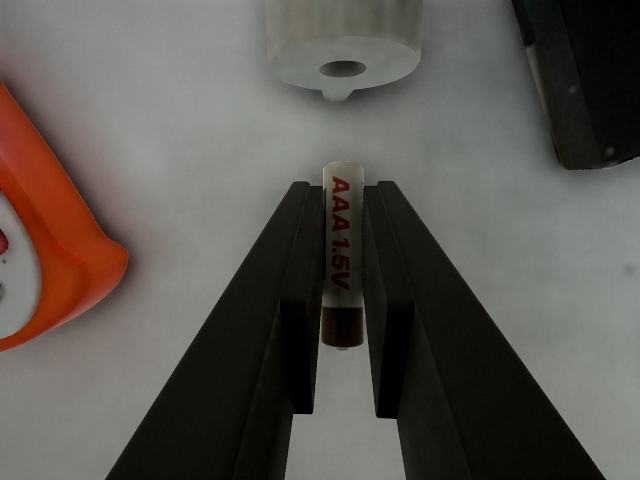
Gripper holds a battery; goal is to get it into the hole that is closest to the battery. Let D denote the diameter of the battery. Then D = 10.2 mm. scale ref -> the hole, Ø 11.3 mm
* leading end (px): [343, 167]
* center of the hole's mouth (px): [342, 69]
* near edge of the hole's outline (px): [342, 60]
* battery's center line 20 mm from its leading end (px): [342, 245]
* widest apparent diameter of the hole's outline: 48 px
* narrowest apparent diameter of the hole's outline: 17 px
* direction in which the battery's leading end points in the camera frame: [0.01, -0.99, 0.13]
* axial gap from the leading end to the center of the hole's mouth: 22.7 mm
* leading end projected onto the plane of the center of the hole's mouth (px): [343, 70]
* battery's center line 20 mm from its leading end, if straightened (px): [343, 244]

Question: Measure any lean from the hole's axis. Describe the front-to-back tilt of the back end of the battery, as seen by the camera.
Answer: Leaning toward the camera

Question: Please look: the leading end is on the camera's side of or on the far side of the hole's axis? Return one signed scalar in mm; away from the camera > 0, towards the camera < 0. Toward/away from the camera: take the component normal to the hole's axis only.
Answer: +0.5
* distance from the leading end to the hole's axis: 0.5 mm
